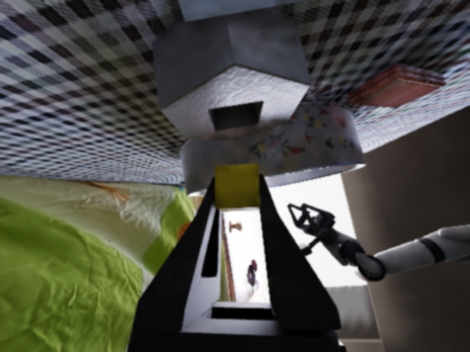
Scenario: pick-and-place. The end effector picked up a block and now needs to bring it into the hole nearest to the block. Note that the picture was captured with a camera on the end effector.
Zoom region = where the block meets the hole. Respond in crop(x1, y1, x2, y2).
crop(150, 70, 310, 230)
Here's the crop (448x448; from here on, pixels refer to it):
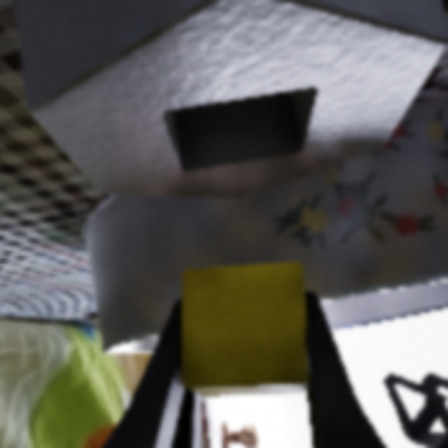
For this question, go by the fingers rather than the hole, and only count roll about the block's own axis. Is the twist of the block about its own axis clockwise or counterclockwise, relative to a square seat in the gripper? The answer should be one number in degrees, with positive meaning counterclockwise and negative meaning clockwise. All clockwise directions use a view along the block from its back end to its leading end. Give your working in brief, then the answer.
Across its leading end, its midline runs from (193, 284) to (302, 278)
Square in the fingers, that would run from (193, 284) to (302, 278)
So it's rolled about 0°
So: 0
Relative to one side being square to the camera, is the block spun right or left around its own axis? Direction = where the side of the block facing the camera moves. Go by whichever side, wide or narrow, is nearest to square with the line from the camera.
left
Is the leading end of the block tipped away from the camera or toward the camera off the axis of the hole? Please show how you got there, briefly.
If it were straight, the block would be seen about 81° from end-on
It's seen about 72° from end-on
Its back end leans 81 - 72 = 9° toward the camera, so its leading end points away from the camera
So: away
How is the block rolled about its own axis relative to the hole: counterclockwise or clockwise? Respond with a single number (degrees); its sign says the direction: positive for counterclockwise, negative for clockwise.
5
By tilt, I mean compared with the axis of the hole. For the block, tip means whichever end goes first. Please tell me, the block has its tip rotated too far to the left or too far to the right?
Too far to the right.
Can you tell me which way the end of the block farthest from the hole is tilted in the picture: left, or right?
Left
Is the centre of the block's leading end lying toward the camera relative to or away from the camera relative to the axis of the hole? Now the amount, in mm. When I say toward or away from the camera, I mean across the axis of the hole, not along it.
away, 18.0 mm
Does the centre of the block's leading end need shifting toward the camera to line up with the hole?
yes
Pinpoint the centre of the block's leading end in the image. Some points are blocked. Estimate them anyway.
(247, 281)
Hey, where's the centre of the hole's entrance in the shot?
(241, 134)
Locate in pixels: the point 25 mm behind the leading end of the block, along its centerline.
(250, 382)
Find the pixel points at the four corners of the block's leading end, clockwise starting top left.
(181, 267), (302, 259), (301, 293), (202, 299)
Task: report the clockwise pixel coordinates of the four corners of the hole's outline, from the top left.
(161, 111), (319, 85), (302, 152), (182, 172)
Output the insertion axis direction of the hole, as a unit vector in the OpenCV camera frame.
[-0.16, -0.98, 0.13]
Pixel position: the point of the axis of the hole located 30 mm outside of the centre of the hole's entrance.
(264, 266)
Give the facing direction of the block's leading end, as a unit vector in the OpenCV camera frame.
[-0.03, -0.96, 0.27]
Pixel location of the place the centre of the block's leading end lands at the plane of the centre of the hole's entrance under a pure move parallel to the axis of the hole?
(228, 169)
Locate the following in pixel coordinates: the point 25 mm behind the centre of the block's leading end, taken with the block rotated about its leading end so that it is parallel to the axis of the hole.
(263, 381)
